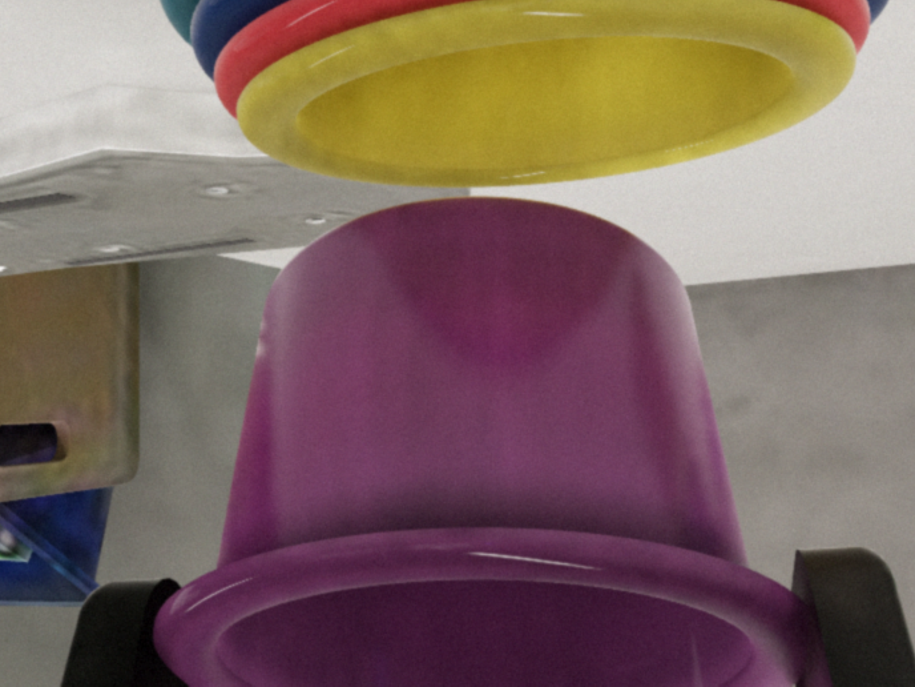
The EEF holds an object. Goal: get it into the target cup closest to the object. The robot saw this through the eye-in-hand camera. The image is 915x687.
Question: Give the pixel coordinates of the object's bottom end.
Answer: (475, 313)

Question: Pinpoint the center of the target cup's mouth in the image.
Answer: (539, 128)

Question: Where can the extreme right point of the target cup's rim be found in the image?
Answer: (793, 107)

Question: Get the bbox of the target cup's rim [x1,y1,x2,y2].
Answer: [290, 41, 799, 182]

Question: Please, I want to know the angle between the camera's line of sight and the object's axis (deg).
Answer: 57.0°

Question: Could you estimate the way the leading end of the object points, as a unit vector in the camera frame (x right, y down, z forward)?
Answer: [0.02, -0.76, 0.65]

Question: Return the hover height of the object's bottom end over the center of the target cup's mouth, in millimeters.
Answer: 18.8 mm

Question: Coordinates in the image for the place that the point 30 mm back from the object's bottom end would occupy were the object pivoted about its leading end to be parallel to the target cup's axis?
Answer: (494, 589)

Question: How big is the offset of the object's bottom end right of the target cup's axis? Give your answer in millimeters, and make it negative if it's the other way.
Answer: -8.9

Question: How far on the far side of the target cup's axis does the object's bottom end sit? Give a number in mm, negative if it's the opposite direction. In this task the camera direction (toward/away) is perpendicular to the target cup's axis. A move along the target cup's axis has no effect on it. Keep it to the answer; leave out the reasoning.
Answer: 9.7

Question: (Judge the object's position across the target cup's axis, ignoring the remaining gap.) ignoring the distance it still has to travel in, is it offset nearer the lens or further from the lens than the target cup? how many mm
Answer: further from the lens, 9.7 mm

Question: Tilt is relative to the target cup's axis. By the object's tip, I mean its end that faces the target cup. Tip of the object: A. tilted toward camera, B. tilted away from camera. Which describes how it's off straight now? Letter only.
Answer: B

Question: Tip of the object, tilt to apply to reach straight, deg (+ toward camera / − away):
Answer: 28.0°

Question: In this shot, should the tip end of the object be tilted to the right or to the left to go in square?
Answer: It should be tilted to the left.

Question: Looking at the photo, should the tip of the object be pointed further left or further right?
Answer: It should be pointed further left.
